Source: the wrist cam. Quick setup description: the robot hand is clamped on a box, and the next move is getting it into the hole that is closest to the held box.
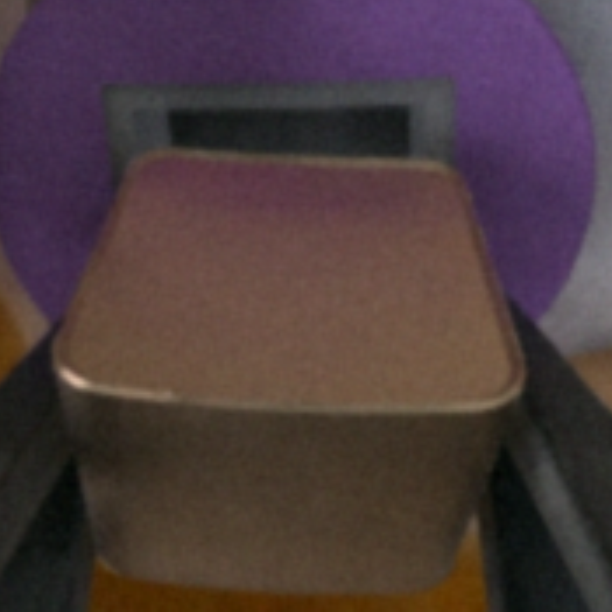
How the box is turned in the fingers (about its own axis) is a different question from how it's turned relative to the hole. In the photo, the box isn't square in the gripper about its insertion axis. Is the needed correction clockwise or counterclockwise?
Counterclockwise

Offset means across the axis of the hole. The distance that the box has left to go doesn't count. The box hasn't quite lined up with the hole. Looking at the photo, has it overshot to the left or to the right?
It has overshot to the right.

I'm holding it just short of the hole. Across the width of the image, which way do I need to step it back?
To the left.

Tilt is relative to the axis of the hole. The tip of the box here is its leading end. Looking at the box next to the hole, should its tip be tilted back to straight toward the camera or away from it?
Its tip should be tilted back away from the camera.

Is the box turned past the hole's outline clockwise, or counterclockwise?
clockwise

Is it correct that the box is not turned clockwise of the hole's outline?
No

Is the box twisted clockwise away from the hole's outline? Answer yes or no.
Yes

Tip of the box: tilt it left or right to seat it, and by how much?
Right by 2°

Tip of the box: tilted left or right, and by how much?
Left by 2°

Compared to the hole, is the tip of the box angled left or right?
Left.
